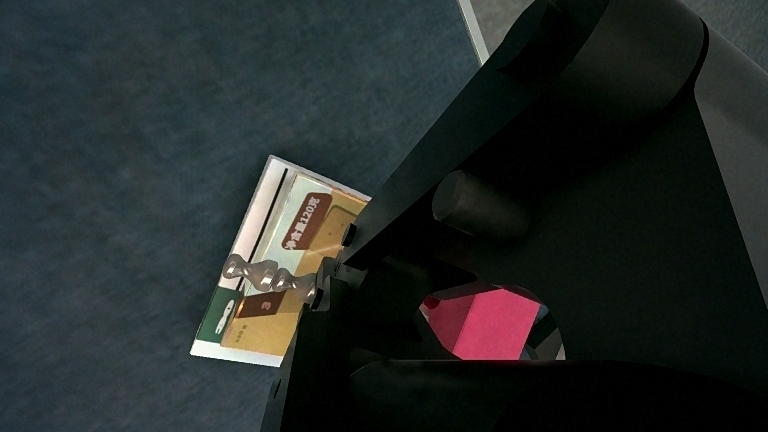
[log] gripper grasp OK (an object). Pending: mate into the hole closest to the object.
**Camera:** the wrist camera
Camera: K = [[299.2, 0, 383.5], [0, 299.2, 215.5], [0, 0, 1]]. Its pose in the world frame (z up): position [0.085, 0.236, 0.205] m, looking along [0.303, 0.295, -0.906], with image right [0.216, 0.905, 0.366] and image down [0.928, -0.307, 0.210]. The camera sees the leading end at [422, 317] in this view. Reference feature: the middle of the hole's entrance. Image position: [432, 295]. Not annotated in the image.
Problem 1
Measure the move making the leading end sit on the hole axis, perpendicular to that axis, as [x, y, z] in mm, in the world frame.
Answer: [-7.4, 5.9, -4.0]
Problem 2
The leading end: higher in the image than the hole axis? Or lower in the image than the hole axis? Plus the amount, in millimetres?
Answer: 10.2 mm lower
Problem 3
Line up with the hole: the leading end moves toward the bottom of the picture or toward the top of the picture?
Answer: up
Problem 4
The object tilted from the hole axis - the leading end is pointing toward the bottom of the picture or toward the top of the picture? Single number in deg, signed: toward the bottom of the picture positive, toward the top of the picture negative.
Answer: 1
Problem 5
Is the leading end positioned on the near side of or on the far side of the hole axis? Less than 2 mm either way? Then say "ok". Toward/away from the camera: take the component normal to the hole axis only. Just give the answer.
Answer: ok
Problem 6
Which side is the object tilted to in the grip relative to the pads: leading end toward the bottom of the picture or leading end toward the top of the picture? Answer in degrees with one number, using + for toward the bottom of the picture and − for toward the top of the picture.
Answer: 0
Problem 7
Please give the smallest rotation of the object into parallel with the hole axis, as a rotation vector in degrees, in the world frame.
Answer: [-2, 2, 0]
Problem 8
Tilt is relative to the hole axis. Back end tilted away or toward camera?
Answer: away
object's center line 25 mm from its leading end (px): [372, 304]
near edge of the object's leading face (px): [430, 320]
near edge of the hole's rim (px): [441, 297]
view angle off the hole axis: 52°
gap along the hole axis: 3.0 mm
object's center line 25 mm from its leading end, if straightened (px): [372, 305]
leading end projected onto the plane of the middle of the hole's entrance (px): [428, 319]
